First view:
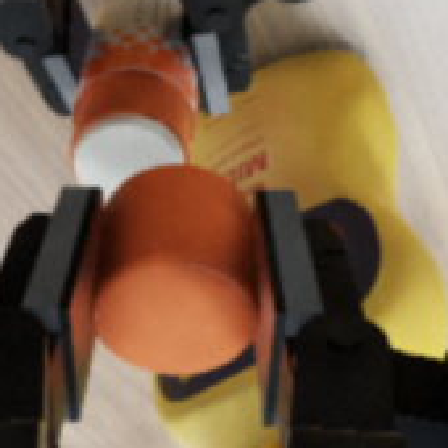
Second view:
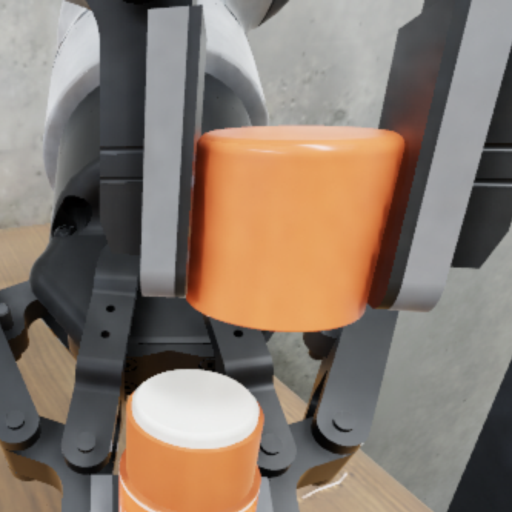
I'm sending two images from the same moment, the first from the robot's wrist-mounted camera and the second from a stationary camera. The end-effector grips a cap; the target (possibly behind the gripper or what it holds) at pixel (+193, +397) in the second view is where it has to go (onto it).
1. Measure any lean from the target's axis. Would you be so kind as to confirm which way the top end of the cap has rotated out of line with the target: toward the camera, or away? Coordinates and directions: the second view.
Away
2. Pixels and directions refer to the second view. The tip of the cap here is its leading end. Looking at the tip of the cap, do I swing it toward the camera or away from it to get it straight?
Away
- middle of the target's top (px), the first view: [127, 168]
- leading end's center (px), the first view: [177, 226]
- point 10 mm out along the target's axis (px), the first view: [123, 199]
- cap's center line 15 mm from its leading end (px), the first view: [176, 281]
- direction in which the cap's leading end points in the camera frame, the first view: [0.04, -0.50, 0.87]
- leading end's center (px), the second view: [270, 298]
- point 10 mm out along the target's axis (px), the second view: [197, 349]
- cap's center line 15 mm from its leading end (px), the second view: [285, 202]
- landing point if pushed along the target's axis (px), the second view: [255, 398]
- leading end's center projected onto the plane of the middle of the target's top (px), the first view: [181, 162]
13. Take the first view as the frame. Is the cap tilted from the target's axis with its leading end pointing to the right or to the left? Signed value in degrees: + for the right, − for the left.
-1
